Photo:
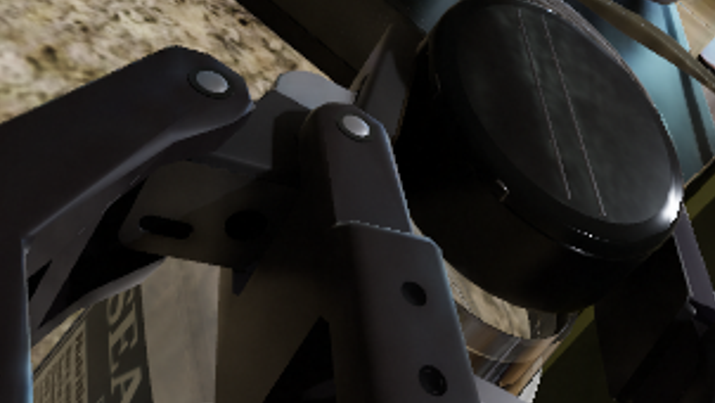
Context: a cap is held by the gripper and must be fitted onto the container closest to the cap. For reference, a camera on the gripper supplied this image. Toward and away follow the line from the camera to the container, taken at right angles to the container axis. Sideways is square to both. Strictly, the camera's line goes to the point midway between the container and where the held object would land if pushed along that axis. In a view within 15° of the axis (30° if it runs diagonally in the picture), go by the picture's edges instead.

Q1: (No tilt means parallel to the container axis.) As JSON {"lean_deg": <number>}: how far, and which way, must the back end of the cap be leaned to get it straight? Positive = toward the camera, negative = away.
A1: {"lean_deg": -11.5}

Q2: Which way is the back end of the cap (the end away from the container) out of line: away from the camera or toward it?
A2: Toward it

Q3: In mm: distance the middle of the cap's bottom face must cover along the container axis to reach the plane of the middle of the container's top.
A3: 12 mm

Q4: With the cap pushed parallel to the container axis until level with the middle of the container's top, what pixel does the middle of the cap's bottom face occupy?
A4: (469, 210)

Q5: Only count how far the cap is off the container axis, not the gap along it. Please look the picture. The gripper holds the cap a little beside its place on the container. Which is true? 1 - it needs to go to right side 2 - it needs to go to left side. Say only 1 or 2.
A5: 1

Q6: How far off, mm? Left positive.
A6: 3 mm

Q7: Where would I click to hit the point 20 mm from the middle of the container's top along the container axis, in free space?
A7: (548, 148)

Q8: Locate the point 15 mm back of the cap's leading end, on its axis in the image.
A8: (552, 118)

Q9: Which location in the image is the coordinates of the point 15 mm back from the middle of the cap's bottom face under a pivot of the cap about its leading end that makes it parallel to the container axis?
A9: (556, 111)

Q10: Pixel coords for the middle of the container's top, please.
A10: (483, 222)

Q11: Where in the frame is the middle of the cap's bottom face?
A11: (506, 168)

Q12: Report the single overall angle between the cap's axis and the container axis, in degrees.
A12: 11.6°
